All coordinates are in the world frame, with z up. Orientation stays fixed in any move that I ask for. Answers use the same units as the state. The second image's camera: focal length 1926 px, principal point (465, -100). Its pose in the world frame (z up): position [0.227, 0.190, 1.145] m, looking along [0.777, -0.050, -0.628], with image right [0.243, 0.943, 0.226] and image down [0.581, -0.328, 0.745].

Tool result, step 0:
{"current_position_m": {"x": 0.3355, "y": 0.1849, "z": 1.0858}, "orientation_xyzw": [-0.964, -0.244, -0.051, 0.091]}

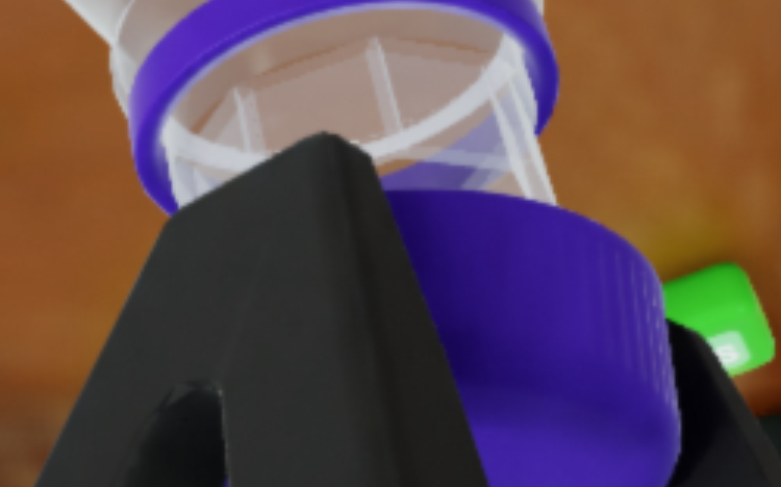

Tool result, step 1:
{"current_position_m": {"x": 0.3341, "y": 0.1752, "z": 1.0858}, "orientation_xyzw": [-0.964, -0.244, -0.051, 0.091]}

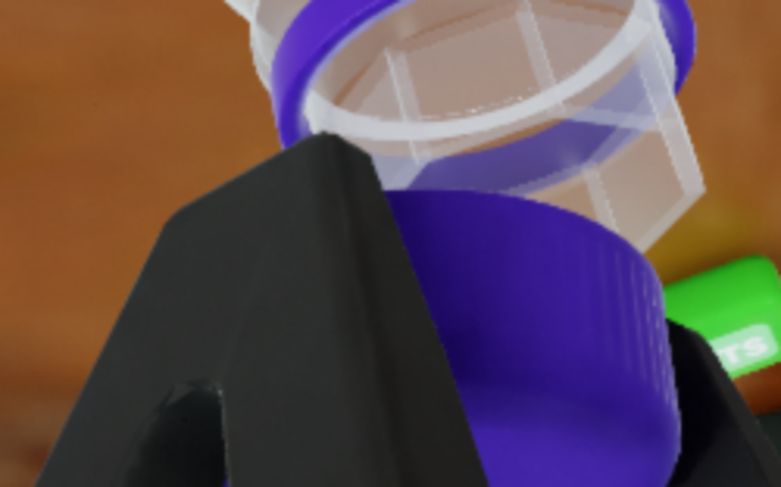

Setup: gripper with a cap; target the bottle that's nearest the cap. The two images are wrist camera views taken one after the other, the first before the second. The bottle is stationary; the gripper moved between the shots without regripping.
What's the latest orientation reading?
[-0.964, -0.244, -0.051, 0.091]
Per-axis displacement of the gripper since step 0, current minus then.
{"x": -0.0014, "y": -0.0097, "z": 0.0000}
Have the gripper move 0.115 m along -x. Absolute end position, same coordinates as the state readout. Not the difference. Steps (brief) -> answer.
Now at {"x": 0.3341, "y": 0.1752, "z": 1.0858}
Move by {"x": -0.1150, "y": 0.0000, "z": 0.0000}
x: 0.3341 - 0.1150 = 0.2191
y: 0.1752 + 0.0000 = 0.1752
z: 1.0858 + 0.0000 = 1.0858
Final answer: {"x": 0.2191, "y": 0.1752, "z": 1.0858}
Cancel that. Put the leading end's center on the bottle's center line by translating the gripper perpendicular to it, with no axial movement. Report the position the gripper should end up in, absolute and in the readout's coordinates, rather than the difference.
{"x": 0.3355, "y": 0.1828, "z": 1.0858}
